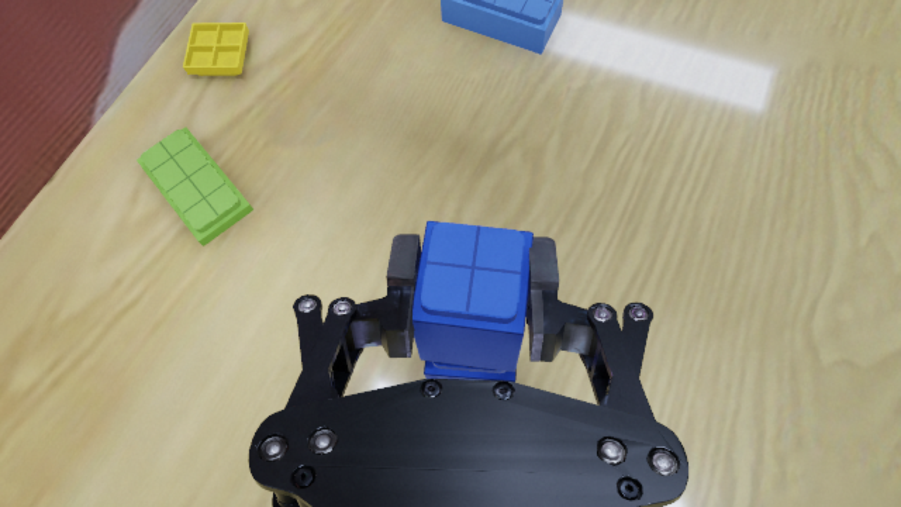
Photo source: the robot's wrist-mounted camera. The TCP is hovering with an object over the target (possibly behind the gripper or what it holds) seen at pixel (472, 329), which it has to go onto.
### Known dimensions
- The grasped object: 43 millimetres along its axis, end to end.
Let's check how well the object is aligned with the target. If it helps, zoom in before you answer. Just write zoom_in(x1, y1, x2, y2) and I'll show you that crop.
zoom_in(420, 250, 590, 420)
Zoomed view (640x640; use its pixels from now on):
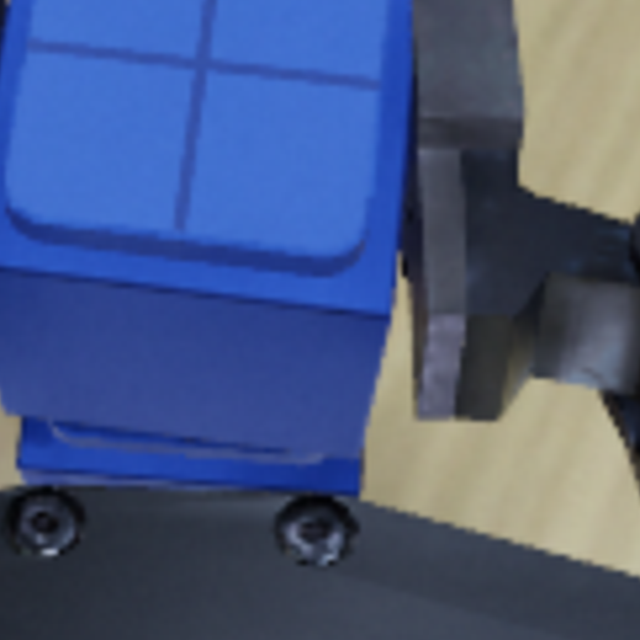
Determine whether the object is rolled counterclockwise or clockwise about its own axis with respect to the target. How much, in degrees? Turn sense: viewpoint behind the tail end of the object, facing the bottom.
clockwise, 3 degrees
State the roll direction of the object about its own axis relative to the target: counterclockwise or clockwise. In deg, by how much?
clockwise, 3 degrees
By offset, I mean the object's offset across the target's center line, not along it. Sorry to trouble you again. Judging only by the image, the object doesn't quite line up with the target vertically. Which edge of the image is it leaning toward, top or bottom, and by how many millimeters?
Top, 2.3 mm
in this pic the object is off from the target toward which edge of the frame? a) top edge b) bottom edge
a
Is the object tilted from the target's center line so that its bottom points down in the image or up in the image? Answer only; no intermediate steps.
down
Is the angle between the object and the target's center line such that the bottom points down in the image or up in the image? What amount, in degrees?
down, 4 degrees
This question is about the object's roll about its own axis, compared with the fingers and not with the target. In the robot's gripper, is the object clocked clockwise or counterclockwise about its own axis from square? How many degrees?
clockwise, 6 degrees
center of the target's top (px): [200, 298]
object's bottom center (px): [201, 264]
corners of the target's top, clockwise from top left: [66, 145], [356, 166], [341, 459], [38, 435]
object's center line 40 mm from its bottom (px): [201, 82]
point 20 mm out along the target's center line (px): [200, 236]
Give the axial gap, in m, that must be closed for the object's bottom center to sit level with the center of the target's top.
Can't tell exactly from nearly end-on: probably 0.0000 to 0.0210 m. A look from the side would help.
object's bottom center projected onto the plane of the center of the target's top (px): [201, 273]
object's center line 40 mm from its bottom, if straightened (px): [200, 118]
